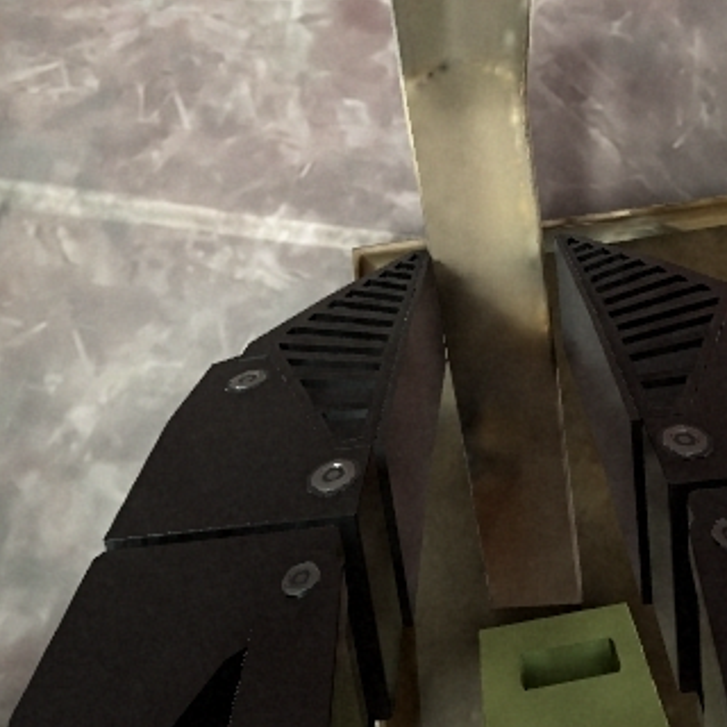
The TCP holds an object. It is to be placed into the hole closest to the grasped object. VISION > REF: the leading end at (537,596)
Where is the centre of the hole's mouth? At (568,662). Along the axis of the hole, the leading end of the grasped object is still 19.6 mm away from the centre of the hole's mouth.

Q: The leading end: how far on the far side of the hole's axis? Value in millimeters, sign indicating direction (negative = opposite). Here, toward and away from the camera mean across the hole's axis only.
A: 0.5

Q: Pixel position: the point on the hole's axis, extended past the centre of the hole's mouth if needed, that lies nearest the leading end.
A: (559,595)

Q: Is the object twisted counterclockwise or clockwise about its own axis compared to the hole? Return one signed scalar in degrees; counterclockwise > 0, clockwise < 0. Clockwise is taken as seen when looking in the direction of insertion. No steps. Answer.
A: -11

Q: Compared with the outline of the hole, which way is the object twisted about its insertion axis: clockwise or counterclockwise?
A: It's twisted clockwise.

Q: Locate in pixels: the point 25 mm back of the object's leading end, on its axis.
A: (524,506)

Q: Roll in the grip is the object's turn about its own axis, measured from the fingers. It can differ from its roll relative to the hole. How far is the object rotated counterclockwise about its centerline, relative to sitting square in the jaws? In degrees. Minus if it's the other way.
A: -7

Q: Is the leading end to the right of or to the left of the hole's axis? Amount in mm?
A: 5.5 mm left

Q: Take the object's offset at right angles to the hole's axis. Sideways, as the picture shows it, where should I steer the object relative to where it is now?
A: Further right

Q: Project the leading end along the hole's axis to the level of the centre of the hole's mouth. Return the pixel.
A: (546,663)

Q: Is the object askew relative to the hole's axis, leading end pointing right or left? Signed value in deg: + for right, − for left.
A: 0

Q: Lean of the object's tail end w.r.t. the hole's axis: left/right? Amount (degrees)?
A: 0°

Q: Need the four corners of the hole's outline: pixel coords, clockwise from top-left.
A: (517,654), (612,636), (622,671), (522,691)
